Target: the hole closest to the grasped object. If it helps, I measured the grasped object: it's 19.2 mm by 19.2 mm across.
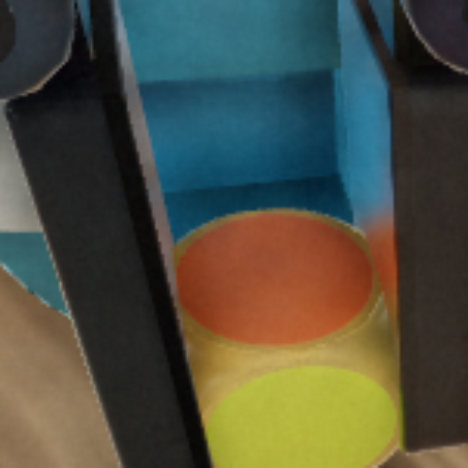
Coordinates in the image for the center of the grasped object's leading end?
[270, 283]

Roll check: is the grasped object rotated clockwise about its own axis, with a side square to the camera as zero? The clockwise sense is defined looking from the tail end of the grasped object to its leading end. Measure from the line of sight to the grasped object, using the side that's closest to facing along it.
yes

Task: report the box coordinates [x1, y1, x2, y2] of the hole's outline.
[128, 67, 361, 259]

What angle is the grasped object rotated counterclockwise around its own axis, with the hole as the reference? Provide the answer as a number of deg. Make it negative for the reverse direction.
1

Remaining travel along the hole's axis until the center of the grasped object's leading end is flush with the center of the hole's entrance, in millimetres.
18.9 mm

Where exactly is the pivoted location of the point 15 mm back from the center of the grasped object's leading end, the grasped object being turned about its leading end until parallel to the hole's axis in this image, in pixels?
[305, 394]

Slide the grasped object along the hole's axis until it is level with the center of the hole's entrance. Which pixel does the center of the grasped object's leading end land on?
[232, 163]

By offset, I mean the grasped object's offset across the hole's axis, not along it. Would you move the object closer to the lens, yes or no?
No

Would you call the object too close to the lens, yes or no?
Yes

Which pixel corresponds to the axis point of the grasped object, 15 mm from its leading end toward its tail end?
[296, 396]

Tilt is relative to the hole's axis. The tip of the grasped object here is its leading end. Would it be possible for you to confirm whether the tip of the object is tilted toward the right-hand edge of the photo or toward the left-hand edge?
It is tilted toward the right-hand edge.
